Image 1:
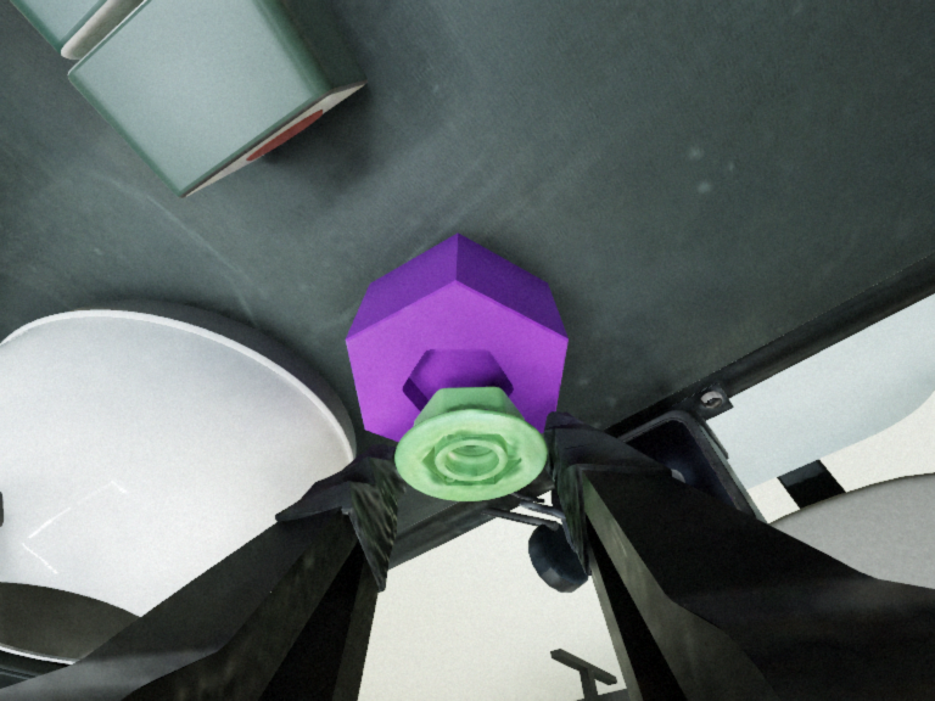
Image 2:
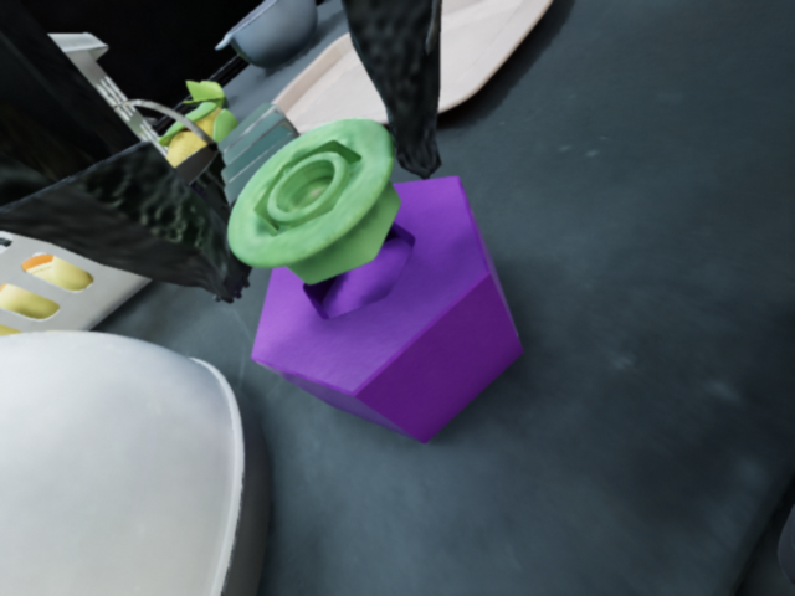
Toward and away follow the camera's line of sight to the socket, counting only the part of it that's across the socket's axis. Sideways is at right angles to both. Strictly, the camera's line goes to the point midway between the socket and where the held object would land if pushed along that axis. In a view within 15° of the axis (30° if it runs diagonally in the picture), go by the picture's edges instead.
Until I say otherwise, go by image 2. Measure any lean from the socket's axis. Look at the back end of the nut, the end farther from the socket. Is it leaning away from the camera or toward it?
Toward it
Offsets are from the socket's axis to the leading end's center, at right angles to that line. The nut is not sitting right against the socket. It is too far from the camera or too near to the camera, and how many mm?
Too near to the camera, by 2.1 mm.
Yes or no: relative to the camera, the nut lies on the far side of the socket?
No
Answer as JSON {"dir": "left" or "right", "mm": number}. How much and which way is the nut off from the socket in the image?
{"dir": "right", "mm": 2.3}
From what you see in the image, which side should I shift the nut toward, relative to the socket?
The left
